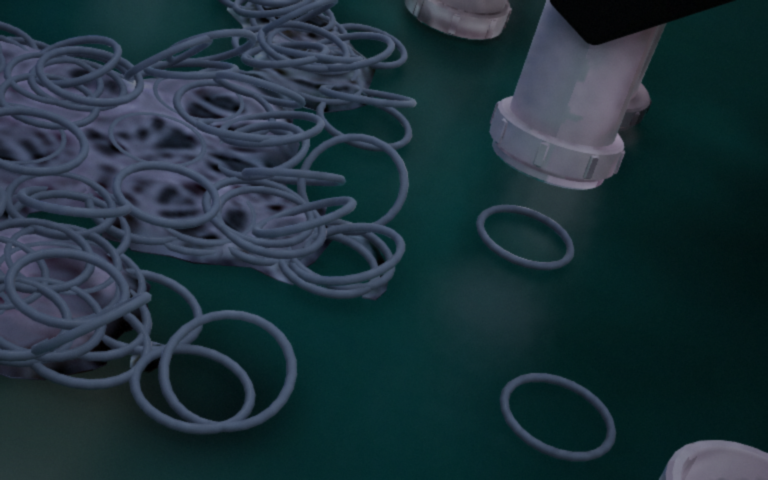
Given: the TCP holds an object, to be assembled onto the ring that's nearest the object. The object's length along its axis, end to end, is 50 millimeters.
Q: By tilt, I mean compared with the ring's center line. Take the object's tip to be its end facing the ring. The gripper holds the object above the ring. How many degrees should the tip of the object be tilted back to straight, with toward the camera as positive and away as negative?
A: -9°
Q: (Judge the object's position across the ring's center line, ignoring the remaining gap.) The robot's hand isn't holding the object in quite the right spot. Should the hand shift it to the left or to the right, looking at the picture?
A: It should shift it to the right.
